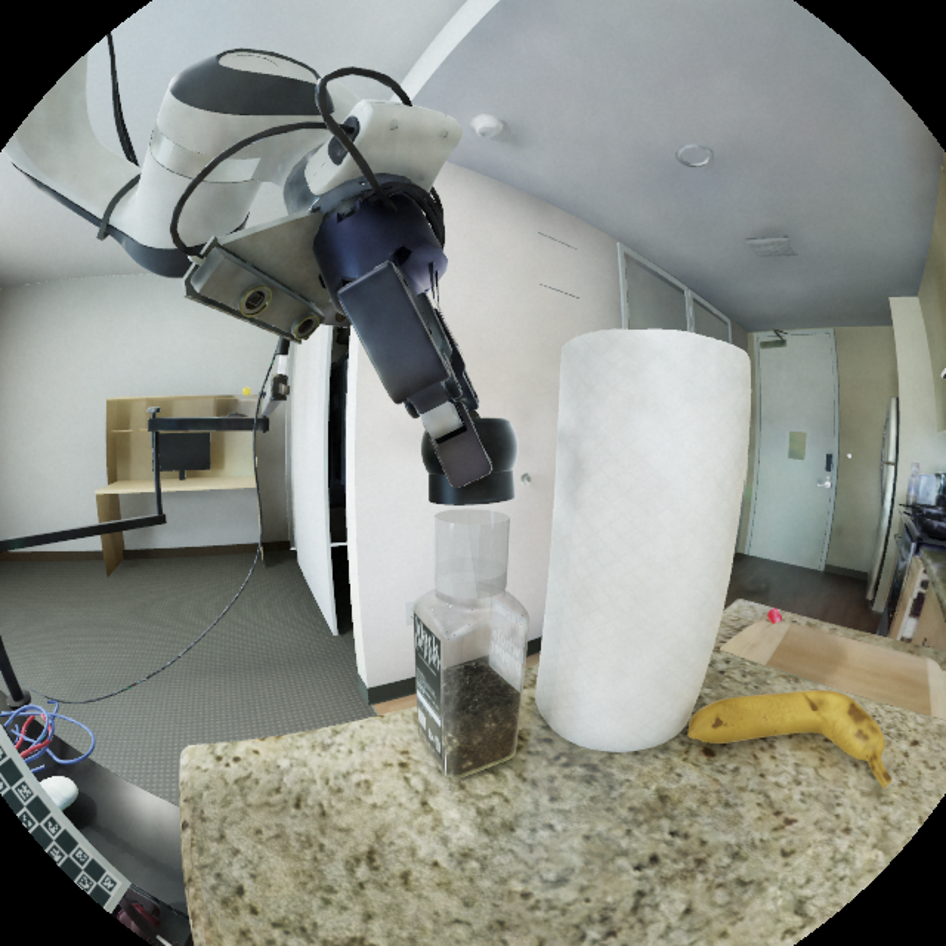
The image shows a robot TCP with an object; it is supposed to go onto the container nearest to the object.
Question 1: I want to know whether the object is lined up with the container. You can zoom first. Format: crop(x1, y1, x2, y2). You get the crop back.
crop(410, 420, 560, 570)
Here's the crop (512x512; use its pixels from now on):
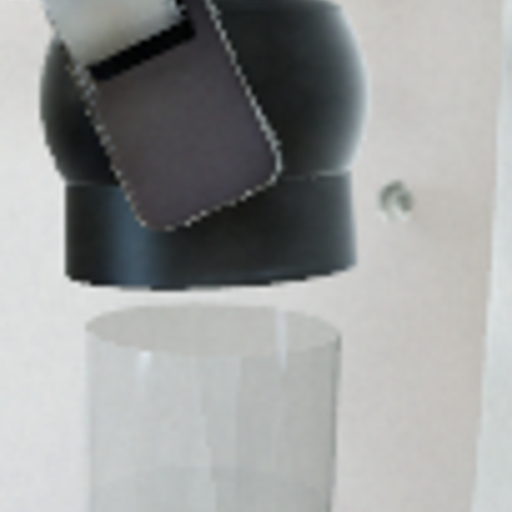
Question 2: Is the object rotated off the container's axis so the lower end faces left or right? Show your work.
Lower end at (212, 268)
10 mm back along its center line: (209, 207)
If it were straight, that would be at (213, 207)
The difference has a component of 4.3 px left
At about 6.19 px/mm, that's 4.3 / 6.19 = 0.7 mm
Its top leans asin(0.7 / 10) = 4° that way, so its lower end points right
Answer: right
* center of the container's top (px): (212, 327)
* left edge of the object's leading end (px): (66, 274)
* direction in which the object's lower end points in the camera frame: [0.04, 1.00, 0.07]
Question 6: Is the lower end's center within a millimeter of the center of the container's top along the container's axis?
no
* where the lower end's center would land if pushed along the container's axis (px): (210, 327)
